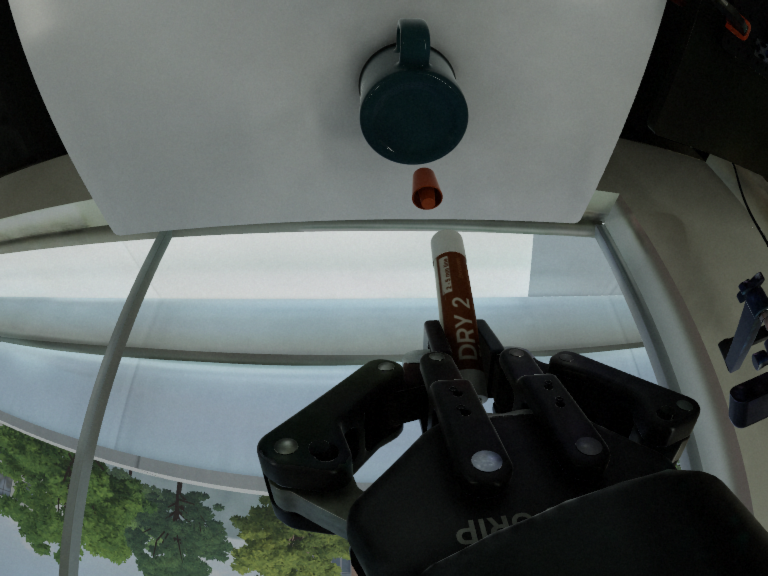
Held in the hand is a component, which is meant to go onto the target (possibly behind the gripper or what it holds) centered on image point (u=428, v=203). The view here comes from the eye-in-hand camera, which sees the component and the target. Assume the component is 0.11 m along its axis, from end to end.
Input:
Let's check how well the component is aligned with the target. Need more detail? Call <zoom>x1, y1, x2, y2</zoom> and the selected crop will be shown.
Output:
<zoom>370, 180, 490, 300</zoom>
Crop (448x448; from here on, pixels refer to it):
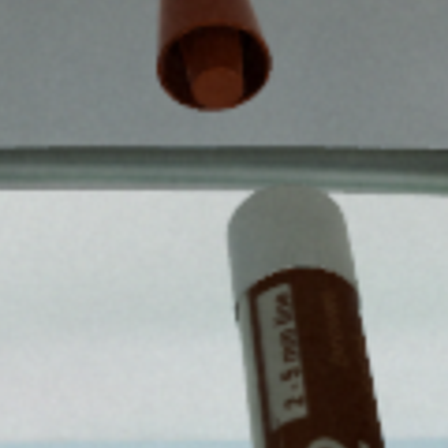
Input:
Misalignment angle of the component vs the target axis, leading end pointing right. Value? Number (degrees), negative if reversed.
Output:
1
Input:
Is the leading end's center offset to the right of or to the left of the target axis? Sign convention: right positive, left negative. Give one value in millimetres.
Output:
6.5
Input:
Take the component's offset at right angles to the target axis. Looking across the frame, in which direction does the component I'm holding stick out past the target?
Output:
To the right.
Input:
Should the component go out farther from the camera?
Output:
No
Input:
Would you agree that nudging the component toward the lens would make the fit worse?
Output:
No
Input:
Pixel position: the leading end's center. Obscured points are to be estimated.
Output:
(285, 225)
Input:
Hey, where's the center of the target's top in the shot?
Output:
(218, 89)
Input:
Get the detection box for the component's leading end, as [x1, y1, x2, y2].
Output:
[225, 180, 344, 266]
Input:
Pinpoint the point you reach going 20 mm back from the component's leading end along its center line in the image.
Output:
(301, 328)
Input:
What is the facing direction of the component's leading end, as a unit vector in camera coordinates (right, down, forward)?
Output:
[0.00, -0.79, 0.61]
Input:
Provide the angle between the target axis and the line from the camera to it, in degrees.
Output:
40
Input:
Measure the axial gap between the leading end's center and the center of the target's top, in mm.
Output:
28.5
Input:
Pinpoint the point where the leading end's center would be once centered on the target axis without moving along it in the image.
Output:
(238, 214)
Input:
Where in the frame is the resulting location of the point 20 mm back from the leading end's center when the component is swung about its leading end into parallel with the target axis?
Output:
(304, 328)
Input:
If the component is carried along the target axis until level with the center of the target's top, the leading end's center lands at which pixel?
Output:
(261, 100)
